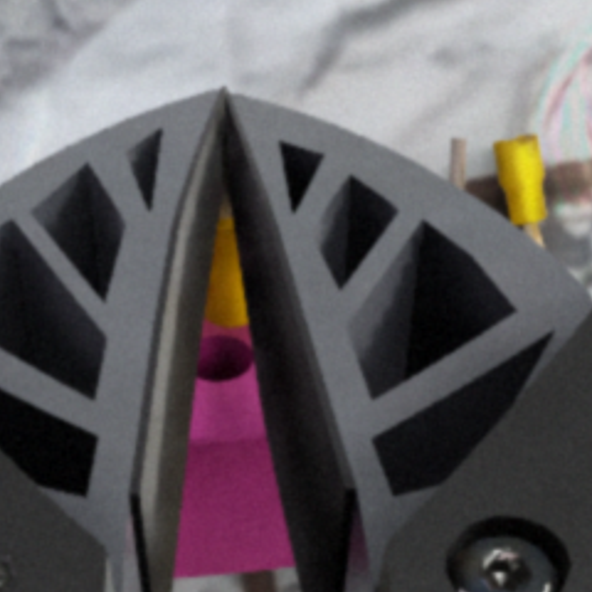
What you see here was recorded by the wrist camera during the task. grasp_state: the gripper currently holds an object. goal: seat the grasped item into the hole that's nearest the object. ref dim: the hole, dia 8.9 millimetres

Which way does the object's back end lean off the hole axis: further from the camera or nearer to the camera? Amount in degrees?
0°
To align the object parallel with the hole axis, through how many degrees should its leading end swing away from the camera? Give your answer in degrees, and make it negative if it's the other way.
0
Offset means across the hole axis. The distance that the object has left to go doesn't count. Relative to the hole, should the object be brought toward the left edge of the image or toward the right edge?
It should be brought toward the left edge.
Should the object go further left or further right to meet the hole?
left
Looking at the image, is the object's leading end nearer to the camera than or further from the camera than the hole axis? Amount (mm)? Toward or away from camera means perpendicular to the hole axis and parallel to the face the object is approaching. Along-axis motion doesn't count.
8.9 mm further
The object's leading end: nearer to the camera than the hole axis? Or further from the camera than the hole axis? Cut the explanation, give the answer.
further
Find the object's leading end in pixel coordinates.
[231, 309]
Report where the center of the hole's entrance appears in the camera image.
[218, 358]
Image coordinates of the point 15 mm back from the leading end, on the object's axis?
[225, 218]
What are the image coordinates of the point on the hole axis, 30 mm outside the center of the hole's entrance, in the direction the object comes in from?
[207, 157]
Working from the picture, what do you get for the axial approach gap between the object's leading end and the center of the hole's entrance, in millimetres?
0.8
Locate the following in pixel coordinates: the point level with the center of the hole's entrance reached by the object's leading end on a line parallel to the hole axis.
[231, 313]
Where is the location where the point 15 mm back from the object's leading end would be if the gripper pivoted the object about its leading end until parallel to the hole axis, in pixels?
[227, 218]
